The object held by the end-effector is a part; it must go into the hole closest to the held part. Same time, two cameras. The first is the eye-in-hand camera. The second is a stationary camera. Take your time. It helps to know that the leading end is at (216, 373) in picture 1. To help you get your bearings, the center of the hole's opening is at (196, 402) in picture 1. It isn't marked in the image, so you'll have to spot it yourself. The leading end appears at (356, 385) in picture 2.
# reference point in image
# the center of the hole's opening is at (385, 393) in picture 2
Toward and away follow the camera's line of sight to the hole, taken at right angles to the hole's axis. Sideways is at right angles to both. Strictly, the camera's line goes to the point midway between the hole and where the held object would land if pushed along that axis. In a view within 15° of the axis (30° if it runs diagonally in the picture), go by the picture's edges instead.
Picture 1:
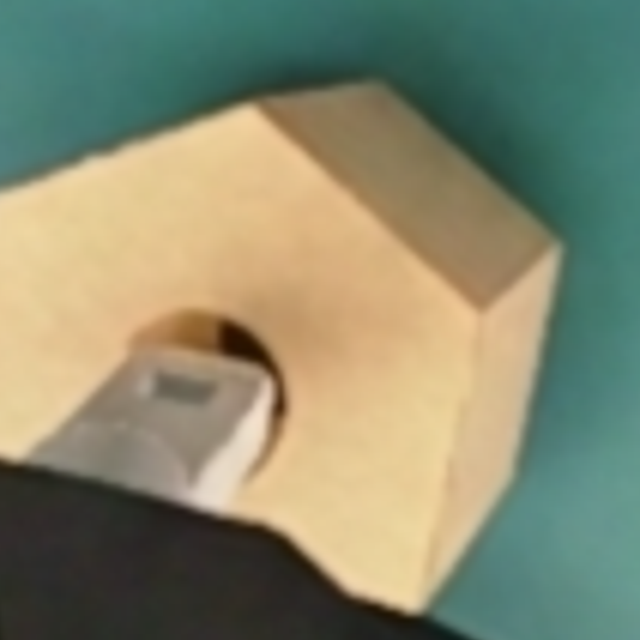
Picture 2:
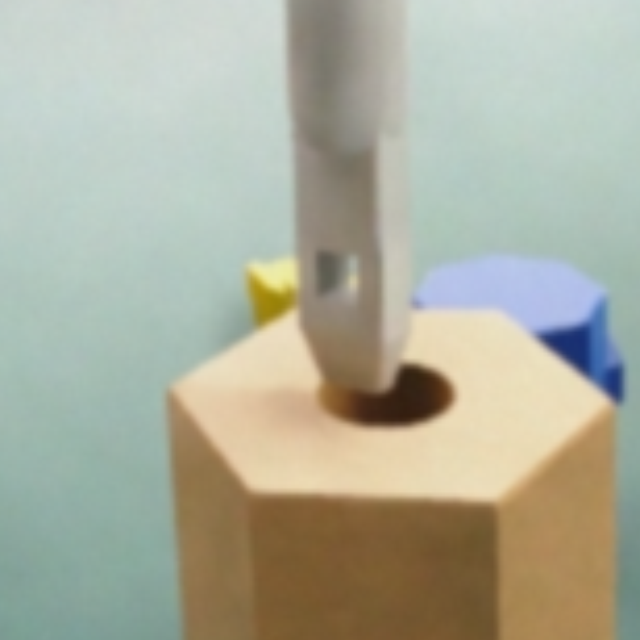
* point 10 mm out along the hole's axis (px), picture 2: (382, 282)
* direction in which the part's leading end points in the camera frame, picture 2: [0.04, 0.99, 0.14]
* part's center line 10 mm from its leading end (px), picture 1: (172, 429)
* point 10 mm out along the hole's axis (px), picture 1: (142, 435)
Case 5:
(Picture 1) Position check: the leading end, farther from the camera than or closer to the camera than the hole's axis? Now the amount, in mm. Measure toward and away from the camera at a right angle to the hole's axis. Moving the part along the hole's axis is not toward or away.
2.6 mm closer
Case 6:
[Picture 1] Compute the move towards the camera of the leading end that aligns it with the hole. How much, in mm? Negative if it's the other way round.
-2.6
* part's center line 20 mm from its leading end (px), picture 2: (350, 147)
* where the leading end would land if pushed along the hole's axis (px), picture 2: (356, 400)
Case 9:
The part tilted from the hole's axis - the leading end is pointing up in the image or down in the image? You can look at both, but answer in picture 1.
up
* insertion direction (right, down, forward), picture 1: [0.42, -0.05, 0.91]
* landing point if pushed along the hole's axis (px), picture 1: (222, 369)
